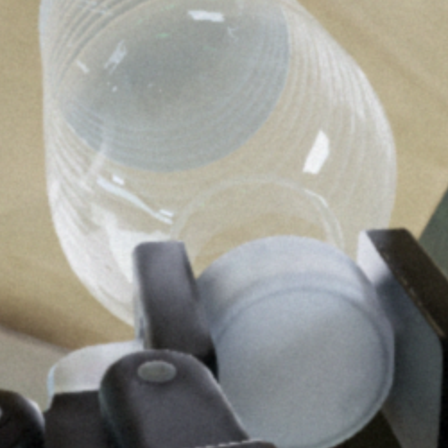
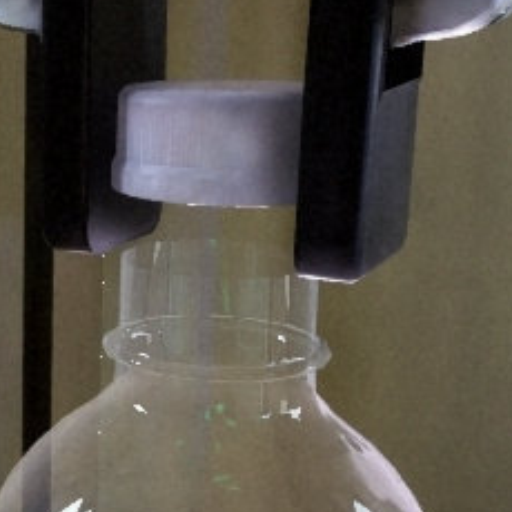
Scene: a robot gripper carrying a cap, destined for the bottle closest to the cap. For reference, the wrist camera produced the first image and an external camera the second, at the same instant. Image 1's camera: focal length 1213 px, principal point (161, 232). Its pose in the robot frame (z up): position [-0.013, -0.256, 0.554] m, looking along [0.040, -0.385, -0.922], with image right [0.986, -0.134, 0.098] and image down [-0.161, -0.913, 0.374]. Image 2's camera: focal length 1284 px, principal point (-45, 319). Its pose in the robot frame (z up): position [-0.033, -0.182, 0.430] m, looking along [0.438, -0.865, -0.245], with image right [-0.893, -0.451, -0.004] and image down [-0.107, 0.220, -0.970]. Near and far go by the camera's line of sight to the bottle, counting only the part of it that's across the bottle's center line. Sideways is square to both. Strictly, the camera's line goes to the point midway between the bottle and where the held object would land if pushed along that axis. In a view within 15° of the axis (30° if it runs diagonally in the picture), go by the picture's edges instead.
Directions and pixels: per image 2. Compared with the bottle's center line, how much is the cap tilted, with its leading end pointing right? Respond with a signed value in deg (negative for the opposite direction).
0
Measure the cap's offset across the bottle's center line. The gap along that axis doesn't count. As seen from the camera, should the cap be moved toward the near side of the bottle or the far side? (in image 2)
near
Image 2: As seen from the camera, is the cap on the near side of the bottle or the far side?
far
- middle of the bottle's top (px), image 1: (255, 262)
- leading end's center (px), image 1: (278, 330)
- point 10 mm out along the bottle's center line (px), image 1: (267, 290)
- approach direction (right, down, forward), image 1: [-0.10, -0.37, 0.92]
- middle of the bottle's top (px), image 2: (215, 336)
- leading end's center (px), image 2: (228, 188)
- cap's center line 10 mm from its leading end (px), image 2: (232, 104)
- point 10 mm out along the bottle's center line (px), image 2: (219, 256)
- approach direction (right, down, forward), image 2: [0.00, 0.97, 0.24]
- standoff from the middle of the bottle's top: 18 mm
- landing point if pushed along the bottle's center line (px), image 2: (222, 332)
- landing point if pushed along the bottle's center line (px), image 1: (256, 276)
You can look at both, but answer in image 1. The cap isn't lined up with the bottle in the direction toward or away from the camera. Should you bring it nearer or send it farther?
Nearer
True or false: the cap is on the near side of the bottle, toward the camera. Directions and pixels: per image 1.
False
